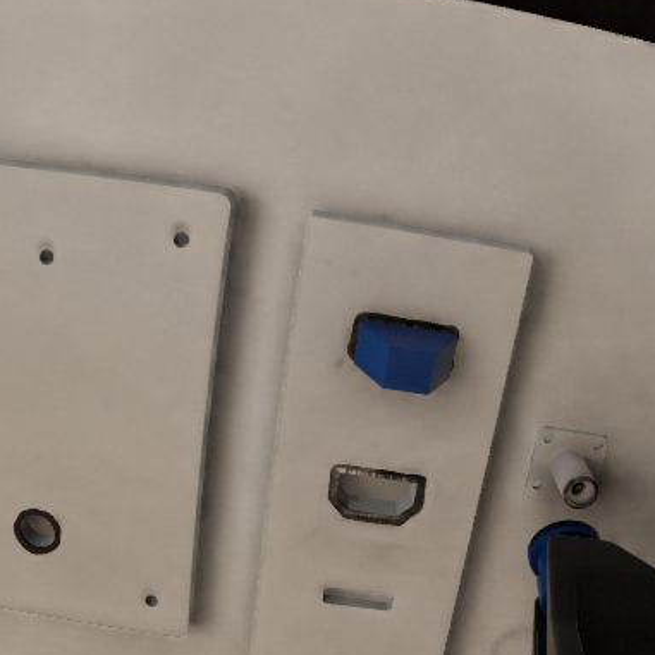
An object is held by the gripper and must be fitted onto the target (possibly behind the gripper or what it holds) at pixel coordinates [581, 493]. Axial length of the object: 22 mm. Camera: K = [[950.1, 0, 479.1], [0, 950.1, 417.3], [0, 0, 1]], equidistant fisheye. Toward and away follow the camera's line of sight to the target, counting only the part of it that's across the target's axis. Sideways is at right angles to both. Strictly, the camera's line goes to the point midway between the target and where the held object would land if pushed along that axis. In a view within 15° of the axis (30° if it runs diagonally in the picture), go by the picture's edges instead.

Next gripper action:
Swing the object's rear end 5.7° right and 9.4° to the near side, pivoting on its leading end. Shift the object 7.8 mm right and 10.0 mm to the far side. Then slide it straight on.
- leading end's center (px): [564, 547]
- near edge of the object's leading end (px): [551, 521]
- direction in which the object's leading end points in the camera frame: [-0.09, -0.54, 0.84]
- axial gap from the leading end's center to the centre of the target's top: 34.2 mm
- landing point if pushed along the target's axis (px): [533, 472]
